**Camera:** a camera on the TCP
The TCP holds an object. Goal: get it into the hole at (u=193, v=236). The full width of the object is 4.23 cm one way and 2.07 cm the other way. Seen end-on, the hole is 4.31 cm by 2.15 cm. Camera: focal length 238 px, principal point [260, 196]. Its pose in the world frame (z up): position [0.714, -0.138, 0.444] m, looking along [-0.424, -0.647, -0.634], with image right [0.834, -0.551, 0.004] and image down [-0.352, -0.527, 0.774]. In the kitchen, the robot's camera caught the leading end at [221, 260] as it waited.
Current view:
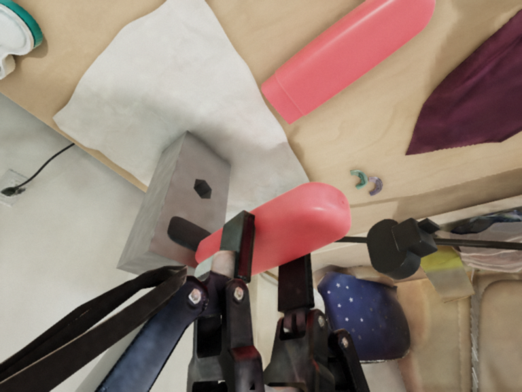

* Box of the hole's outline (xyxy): [167, 216, 215, 256]
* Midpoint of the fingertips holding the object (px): [268, 233]
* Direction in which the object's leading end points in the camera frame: [-0.63, 0.43, 0.64]
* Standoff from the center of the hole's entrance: 11.7 mm
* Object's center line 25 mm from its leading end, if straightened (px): [246, 250]
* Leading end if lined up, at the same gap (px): [203, 231]
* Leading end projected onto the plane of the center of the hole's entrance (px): [211, 264]

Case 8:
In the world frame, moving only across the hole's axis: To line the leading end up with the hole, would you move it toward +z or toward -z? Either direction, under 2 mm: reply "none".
-z

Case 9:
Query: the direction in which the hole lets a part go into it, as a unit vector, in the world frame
[-0.99, -0.10, 0.00]

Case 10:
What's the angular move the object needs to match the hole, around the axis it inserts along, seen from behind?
7.2 degrees counterclockwise

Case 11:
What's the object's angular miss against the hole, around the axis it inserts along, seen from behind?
7.2 degrees clockwise

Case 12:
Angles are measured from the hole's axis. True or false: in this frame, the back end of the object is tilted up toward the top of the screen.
True

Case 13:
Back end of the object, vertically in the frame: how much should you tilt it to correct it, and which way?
3.9°, down

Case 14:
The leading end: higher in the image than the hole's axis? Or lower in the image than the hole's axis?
Lower

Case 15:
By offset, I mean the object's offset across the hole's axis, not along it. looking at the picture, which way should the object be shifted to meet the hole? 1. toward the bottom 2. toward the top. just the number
2

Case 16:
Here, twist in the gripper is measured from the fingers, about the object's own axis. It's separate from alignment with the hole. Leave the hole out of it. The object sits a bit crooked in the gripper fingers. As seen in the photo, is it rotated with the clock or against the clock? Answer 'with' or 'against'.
with

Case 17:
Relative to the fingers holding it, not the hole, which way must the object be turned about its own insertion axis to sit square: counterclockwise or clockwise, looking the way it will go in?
Counterclockwise

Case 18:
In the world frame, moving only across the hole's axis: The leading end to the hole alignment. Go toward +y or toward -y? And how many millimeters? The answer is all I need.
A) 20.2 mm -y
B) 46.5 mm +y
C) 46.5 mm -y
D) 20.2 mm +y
D

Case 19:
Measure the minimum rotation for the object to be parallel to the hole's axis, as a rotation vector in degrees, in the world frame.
[0, 4, -11]

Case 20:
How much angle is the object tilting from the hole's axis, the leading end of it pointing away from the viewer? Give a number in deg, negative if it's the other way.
11.5

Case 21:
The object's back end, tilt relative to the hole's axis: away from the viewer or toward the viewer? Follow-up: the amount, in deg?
11.5° toward

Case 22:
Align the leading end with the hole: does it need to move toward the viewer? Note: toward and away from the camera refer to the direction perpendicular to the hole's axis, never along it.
Yes

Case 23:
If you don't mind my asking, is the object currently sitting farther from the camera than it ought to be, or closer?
farther
